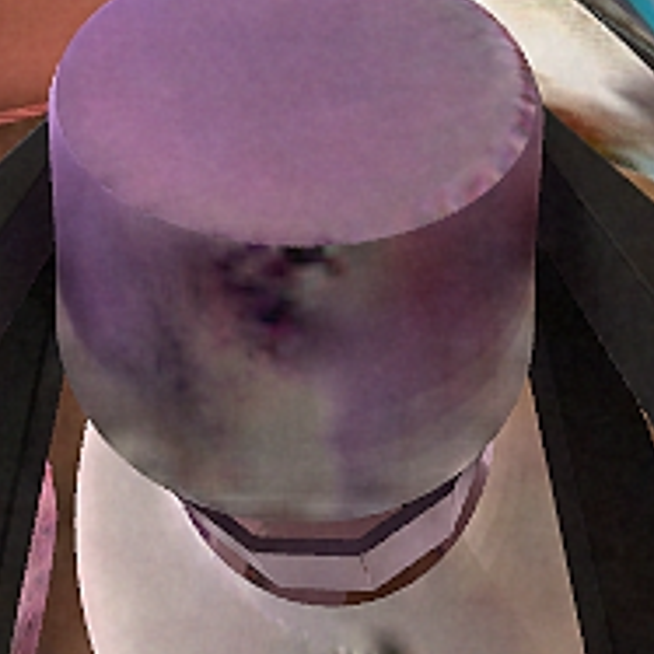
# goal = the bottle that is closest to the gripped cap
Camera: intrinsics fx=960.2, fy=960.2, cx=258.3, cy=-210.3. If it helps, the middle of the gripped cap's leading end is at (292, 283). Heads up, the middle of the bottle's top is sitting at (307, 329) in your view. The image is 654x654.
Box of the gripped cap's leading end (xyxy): [57, 129, 532, 527]
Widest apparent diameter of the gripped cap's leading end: 476 px
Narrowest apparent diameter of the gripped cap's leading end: 397 px
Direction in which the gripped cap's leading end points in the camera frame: [0.01, 0.94, 0.33]
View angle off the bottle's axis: 17°
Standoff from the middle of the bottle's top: 15 mm
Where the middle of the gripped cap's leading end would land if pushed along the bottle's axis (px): (306, 329)
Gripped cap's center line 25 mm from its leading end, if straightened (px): (262, 181)
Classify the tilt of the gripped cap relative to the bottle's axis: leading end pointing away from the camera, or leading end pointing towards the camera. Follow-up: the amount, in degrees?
Towards, 22°
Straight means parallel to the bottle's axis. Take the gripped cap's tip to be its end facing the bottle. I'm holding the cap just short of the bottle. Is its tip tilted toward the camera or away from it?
Toward the camera.
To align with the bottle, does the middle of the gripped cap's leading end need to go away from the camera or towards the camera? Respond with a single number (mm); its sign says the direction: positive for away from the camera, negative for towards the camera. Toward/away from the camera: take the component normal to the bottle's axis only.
0
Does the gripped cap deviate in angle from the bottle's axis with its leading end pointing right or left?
Left
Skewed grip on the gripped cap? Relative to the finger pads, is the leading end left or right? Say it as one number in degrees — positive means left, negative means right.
0
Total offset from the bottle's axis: 0 mm
